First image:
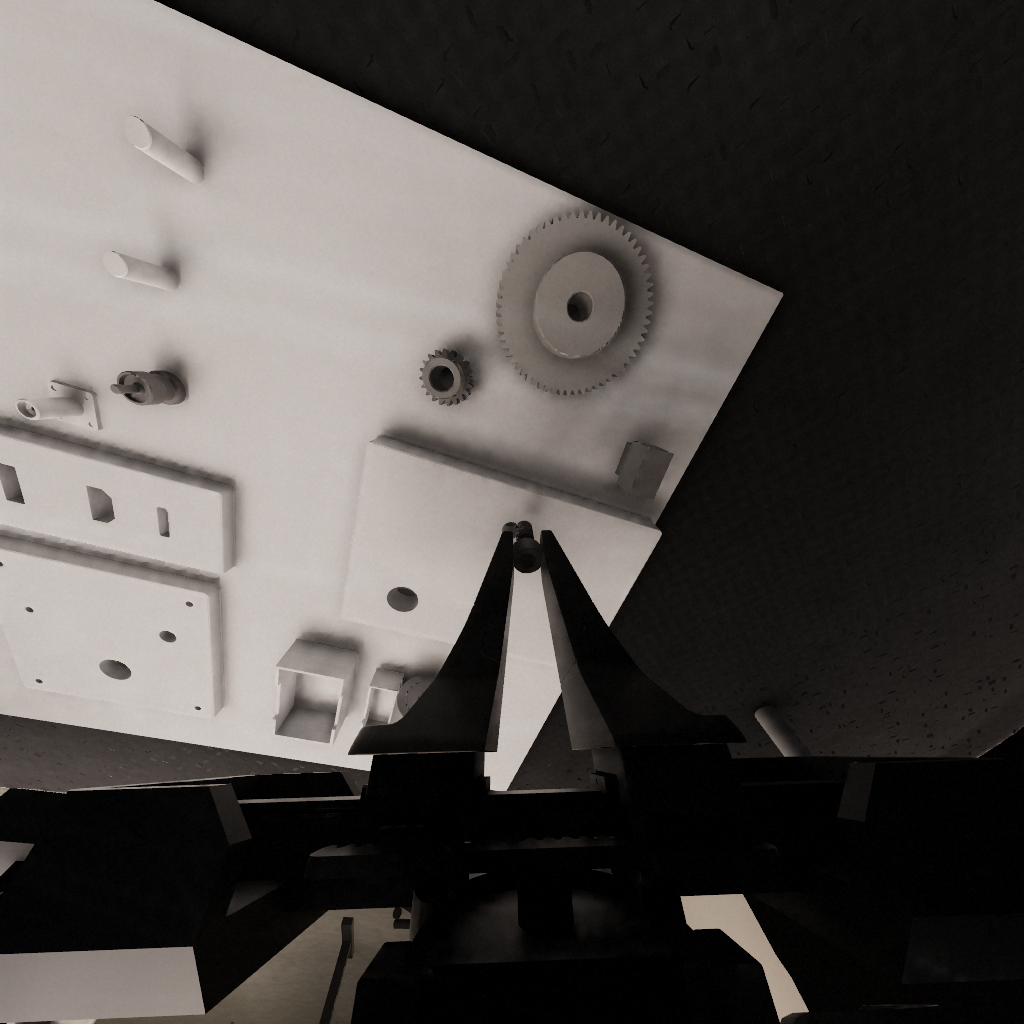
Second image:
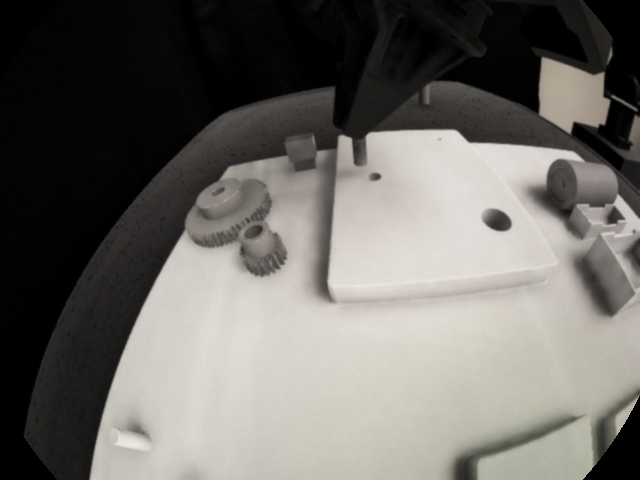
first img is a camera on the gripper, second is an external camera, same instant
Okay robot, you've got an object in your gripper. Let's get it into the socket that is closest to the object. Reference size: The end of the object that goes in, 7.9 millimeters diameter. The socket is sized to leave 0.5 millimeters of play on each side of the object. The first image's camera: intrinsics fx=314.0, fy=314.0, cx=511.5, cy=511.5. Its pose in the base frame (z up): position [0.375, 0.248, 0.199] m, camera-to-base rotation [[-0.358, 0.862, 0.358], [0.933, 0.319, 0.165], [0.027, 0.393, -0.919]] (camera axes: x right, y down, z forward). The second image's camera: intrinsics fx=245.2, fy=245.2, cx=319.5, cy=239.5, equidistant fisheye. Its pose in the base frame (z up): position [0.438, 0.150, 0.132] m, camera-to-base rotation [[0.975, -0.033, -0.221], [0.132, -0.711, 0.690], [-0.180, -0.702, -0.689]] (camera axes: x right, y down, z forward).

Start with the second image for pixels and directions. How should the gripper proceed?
Shift the object 0.0069 m to the right and 0.0037 m toward the viewer. Then push it straight in.
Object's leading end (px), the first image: (523, 527)
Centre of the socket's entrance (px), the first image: (511, 530)
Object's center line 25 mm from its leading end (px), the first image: (527, 556)
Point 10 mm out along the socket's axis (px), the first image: (511, 539)
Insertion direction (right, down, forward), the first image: [-0.03, -0.39, 0.92]
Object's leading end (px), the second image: (360, 163)
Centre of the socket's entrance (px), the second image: (373, 176)
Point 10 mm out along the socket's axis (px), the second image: (372, 161)
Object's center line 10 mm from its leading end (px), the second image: (359, 147)
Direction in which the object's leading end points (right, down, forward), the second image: [0.15, 0.71, 0.69]
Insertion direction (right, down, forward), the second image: [0.18, 0.70, 0.69]
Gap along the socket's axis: 0.0074 m
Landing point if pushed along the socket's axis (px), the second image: (361, 174)
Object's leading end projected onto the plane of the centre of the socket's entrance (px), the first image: (522, 520)
